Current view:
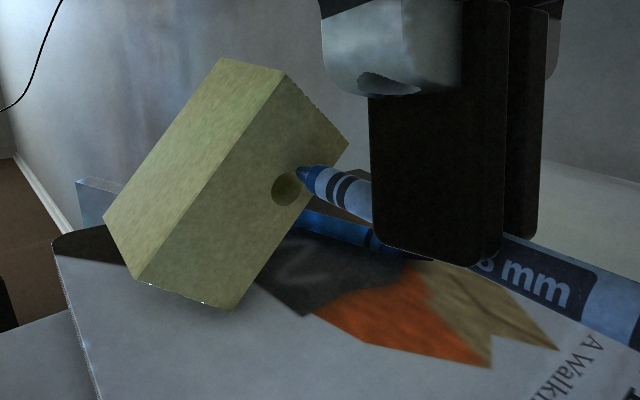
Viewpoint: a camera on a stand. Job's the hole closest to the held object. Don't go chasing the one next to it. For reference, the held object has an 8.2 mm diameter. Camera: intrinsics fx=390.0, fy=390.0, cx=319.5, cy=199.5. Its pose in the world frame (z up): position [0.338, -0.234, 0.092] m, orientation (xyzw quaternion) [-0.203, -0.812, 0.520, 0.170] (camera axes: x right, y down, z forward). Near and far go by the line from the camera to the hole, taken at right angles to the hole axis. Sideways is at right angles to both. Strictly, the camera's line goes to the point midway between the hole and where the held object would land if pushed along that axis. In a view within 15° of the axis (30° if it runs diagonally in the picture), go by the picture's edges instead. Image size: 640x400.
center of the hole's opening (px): (286, 189)
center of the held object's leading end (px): (298, 171)
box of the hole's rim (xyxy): [271, 171, 301, 206]
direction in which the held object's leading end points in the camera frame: [-0.61, -0.30, 0.74]
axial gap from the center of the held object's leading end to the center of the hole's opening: 1.5 mm
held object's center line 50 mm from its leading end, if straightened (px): (452, 255)
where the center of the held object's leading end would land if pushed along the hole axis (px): (295, 169)
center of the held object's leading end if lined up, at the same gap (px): (289, 191)
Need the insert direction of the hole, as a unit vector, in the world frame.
[0.11, -0.99, 0.00]
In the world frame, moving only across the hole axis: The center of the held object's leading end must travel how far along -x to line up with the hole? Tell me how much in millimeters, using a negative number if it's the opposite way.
-2.6
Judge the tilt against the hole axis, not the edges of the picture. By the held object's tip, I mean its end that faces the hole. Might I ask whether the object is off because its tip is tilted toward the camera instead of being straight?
No
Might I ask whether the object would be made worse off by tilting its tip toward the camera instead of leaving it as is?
No
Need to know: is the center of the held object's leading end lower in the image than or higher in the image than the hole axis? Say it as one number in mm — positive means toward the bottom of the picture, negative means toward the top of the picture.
-5.9
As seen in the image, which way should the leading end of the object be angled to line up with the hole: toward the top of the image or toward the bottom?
top
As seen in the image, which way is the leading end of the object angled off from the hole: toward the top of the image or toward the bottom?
bottom
